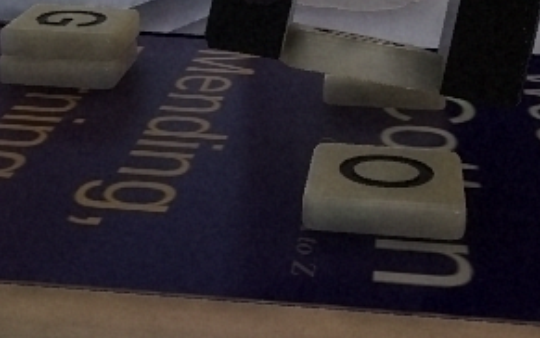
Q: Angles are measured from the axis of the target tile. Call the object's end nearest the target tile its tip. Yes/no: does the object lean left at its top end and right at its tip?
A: no
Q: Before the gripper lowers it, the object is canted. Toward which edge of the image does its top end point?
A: Right
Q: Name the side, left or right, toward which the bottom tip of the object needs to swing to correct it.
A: right
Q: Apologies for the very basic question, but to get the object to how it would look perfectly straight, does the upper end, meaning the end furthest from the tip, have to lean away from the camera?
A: No
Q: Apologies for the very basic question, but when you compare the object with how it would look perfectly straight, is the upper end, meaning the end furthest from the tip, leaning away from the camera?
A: Yes
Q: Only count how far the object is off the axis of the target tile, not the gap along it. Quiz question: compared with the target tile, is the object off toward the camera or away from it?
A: Away from it
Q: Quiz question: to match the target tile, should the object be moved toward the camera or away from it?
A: Toward it
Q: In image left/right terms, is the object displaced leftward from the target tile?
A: Yes
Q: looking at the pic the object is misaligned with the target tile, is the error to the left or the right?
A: to the left
